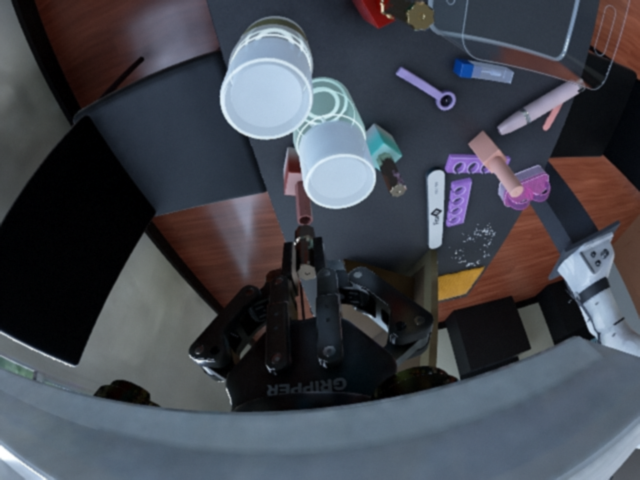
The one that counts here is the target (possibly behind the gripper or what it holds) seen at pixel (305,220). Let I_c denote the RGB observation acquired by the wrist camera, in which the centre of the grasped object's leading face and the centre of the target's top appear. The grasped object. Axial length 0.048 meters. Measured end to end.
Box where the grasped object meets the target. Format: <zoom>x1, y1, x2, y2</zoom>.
<zoom>250, 170, 360, 280</zoom>
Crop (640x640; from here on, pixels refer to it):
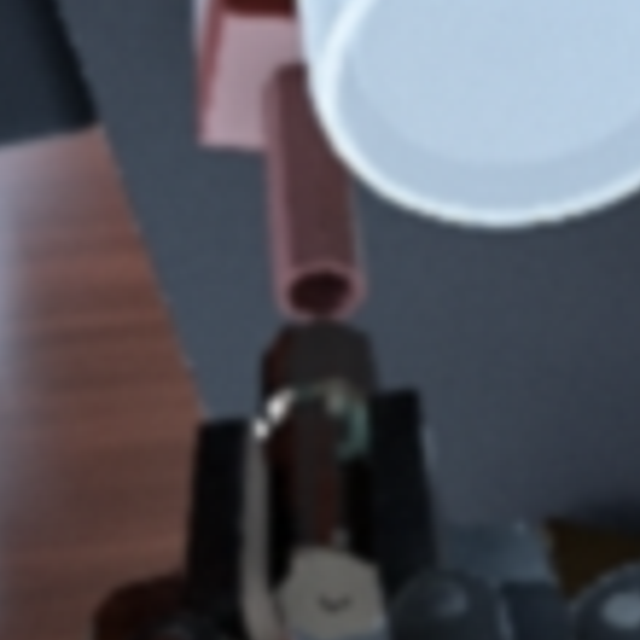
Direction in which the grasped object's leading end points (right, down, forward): [-0.08, -0.61, 0.79]

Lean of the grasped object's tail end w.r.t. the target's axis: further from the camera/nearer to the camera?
Nearer

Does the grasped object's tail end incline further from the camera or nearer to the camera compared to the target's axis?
Nearer
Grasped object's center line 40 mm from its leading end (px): (332, 555)
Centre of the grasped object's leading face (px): (320, 364)
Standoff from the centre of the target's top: 10 mm
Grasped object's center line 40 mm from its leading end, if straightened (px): (342, 606)
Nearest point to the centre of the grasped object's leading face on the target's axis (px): (325, 346)
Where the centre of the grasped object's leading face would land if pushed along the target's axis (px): (315, 311)

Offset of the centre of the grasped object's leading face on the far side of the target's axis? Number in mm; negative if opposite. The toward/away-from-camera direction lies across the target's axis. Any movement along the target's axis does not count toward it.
4
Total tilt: 15°
